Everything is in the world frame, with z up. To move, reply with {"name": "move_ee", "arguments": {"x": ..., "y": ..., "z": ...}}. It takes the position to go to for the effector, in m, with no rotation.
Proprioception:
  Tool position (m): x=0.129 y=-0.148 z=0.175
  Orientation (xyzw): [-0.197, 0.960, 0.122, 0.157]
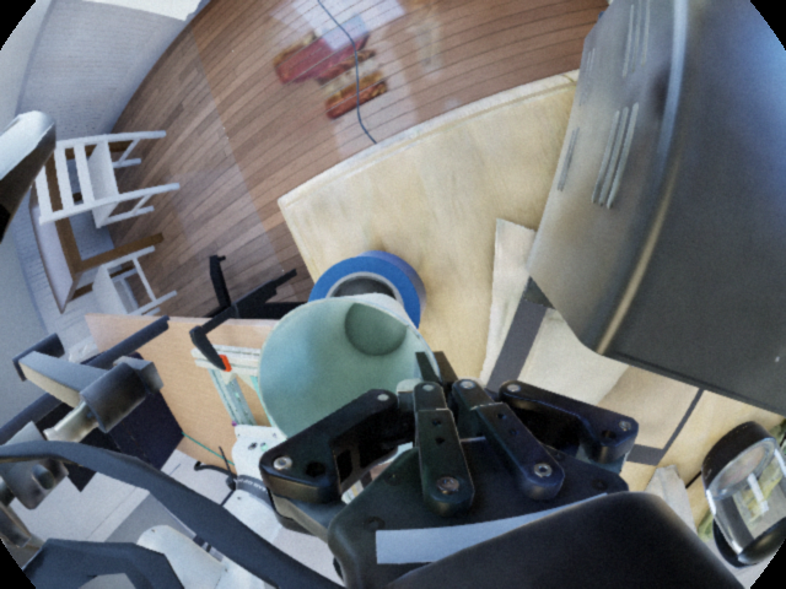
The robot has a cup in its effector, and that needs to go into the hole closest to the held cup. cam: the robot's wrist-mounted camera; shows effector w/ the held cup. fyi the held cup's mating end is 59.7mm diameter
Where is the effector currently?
x=0.129 y=-0.148 z=0.175

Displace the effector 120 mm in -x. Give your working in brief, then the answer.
Now at x=0.129 y=-0.148 z=0.175
Move by x=-0.120 y=0.000 z=0.000
x: 0.129 - 0.120 = 0.009
y: -0.148 + 0.000 = -0.148
z: 0.175 + 0.000 = 0.175
Answer: {"name": "move_ee", "arguments": {"x": 0.009, "y": -0.148, "z": 0.175}}
